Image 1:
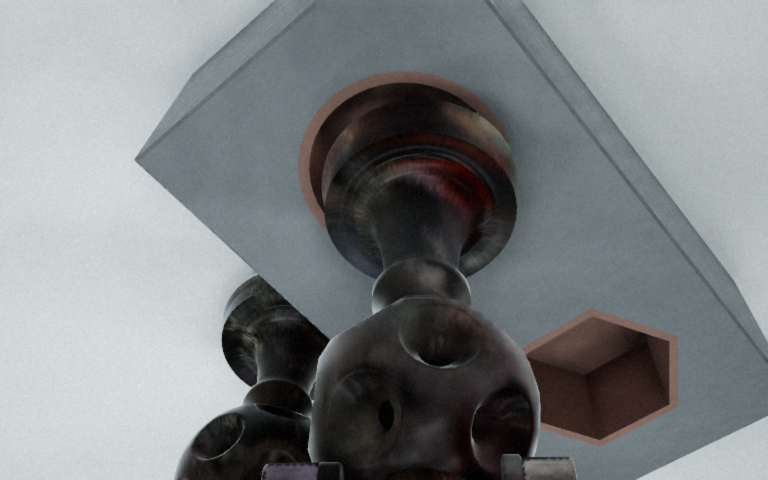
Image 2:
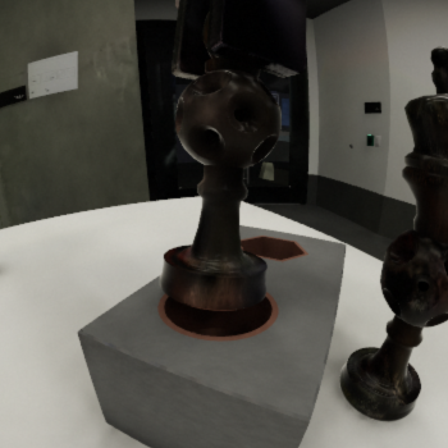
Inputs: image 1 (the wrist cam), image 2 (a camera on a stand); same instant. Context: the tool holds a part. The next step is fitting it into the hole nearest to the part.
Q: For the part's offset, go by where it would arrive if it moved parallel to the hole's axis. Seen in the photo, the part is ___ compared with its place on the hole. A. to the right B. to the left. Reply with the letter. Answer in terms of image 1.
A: A
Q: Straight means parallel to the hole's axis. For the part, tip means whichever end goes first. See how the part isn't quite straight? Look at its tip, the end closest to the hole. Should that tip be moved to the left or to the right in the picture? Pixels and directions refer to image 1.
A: Right
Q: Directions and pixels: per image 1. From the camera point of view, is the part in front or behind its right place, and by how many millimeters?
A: In front, 0.8 mm
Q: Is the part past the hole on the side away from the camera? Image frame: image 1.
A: No
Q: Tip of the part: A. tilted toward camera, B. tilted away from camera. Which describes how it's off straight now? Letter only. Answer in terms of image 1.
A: A
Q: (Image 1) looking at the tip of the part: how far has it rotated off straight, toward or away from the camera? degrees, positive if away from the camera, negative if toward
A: -6.0°
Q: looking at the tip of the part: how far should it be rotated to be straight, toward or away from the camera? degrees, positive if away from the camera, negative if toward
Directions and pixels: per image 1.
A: +6.0°
